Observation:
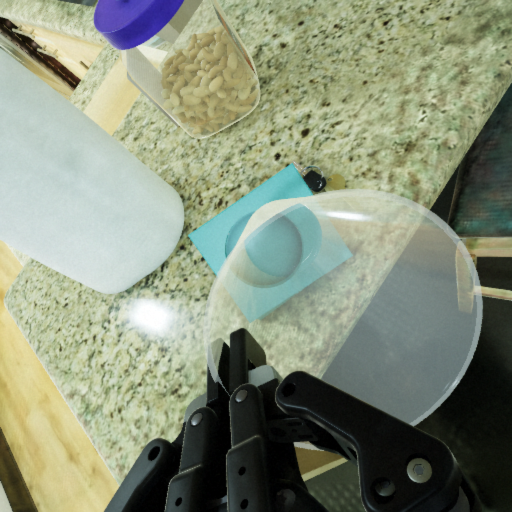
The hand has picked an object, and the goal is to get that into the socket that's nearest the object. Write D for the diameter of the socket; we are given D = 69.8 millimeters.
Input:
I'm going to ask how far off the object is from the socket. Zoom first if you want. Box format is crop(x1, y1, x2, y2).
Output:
crop(190, 130, 430, 370)
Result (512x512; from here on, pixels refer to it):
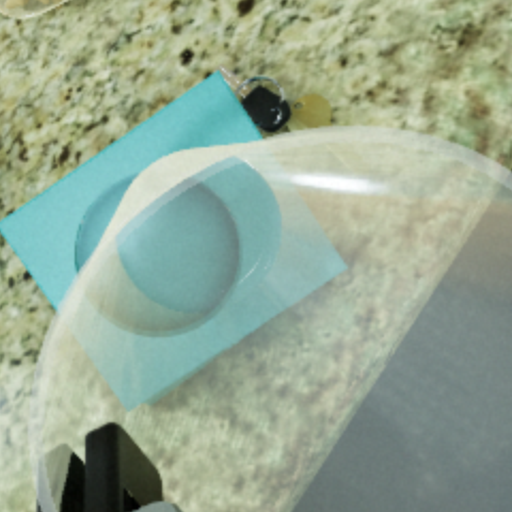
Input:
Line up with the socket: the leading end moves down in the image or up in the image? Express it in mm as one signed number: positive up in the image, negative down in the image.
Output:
-10.7
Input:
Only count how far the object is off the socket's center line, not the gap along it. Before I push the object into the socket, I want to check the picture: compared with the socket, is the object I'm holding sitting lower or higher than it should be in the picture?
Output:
higher
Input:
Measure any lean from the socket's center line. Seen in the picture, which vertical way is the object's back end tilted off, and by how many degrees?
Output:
Down, 6°
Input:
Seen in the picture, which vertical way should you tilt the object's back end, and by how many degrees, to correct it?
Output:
Up, 6°
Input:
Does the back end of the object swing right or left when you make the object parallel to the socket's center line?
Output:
Left
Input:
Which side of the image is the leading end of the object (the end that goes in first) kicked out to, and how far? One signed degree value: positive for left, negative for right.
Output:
4°
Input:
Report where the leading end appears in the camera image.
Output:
(197, 230)
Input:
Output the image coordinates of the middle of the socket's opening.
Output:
(158, 255)
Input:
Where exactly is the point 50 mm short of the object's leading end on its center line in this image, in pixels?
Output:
(216, 259)
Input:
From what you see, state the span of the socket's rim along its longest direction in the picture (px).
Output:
168 px
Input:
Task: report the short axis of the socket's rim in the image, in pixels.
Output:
166 px
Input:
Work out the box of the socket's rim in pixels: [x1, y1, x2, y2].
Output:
[74, 170, 242, 337]
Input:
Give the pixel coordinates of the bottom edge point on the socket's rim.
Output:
(158, 337)
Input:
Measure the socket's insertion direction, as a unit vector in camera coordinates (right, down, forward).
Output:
[0.01, -0.14, 0.99]
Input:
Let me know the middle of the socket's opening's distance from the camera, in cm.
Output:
33.6 cm
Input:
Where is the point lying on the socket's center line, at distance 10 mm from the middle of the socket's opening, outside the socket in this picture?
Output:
(158, 258)
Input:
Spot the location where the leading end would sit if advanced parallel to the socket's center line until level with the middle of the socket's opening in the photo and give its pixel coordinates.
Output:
(197, 229)
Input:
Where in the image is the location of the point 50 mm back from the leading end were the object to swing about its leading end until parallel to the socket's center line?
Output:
(206, 244)
